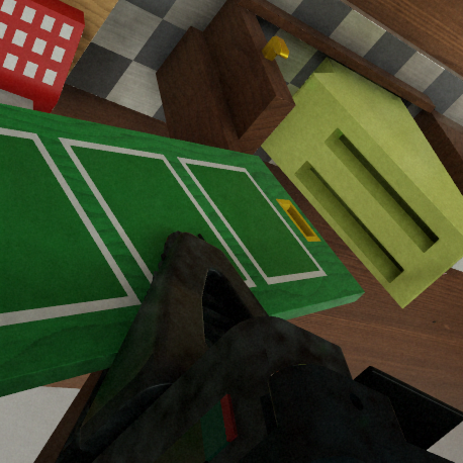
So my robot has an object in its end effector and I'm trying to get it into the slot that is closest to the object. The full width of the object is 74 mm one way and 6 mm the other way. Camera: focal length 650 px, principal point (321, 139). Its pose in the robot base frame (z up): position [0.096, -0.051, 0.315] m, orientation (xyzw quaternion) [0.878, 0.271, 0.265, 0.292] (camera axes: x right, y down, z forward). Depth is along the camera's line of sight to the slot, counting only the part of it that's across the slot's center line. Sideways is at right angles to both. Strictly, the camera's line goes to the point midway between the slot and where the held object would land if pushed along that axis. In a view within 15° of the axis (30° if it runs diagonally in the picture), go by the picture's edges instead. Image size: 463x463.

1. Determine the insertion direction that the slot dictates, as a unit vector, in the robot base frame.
[0.83, 0.00, -0.56]

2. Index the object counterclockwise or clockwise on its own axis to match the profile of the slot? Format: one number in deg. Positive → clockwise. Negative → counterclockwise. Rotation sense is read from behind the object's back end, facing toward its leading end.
1

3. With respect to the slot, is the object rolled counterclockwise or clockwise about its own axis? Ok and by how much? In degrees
counterclockwise, 1 degree

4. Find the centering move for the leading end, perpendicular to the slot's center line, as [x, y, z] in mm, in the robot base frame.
[0.6, 1.4, 0.9]

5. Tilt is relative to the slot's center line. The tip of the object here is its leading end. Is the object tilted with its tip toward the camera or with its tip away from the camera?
It's tilted 6° with its tip away from the camera.

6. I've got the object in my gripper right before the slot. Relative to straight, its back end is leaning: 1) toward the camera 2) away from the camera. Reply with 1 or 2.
1

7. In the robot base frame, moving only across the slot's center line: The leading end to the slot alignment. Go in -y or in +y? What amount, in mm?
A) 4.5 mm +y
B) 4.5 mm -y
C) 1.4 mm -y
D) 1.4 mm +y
D

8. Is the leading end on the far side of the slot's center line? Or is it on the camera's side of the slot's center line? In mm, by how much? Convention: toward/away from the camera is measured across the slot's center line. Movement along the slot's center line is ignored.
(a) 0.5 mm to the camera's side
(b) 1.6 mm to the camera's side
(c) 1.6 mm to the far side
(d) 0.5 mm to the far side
c
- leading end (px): (304, 225)
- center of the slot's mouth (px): (379, 189)
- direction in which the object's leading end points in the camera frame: [0.41, 0.13, 0.90]
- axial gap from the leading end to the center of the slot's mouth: 87.3 mm
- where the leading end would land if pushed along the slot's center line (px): (376, 189)
